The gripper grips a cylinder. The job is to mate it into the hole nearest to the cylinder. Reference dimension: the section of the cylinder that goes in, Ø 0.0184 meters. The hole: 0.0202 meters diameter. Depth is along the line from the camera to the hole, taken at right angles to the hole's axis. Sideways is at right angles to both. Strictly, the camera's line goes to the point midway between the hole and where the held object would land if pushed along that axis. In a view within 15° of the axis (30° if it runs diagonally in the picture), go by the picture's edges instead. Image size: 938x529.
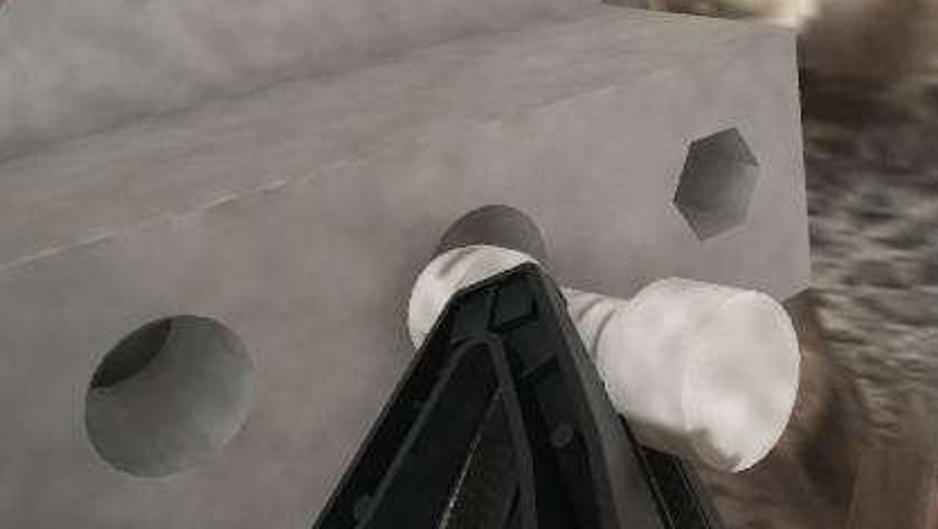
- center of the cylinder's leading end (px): (458, 308)
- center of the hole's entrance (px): (488, 273)
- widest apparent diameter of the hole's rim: 143 px
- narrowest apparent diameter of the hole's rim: 114 px
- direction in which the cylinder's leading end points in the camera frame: [-0.68, -0.03, 0.73]
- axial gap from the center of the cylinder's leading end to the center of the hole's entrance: 3 mm
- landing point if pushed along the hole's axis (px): (448, 302)
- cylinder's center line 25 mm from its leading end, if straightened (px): (562, 365)
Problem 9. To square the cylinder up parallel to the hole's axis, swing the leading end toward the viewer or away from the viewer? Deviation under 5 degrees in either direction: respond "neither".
neither
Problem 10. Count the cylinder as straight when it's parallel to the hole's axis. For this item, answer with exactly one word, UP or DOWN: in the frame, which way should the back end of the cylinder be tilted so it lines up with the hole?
DOWN
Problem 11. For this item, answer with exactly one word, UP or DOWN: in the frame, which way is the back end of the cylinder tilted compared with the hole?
UP
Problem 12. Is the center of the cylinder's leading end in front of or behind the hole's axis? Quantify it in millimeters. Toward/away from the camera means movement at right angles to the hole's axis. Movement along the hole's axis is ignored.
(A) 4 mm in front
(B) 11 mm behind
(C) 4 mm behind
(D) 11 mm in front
A
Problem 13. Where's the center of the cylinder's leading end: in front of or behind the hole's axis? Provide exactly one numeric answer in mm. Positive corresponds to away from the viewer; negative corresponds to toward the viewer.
-4
